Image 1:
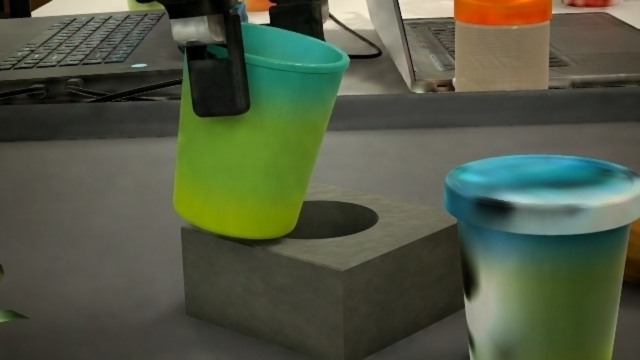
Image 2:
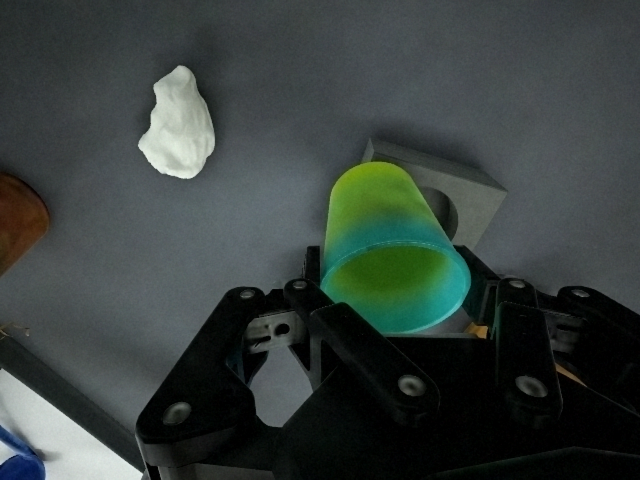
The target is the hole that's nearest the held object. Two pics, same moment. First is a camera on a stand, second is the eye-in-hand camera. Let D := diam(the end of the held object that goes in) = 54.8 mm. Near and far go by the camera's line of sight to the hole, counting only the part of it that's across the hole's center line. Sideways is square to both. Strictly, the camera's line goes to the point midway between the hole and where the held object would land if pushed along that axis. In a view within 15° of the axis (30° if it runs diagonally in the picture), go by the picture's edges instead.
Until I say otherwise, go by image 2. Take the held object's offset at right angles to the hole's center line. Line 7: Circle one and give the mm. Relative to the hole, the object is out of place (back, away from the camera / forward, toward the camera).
Forward, toward the camera, 31.4 mm

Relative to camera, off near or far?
Near

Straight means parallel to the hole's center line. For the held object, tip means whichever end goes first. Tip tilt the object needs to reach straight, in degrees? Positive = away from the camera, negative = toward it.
+13°

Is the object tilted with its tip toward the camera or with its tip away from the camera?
It's tilted 13° with its tip toward the camera.

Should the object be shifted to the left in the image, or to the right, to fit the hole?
It should be shifted to the right.

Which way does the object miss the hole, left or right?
left
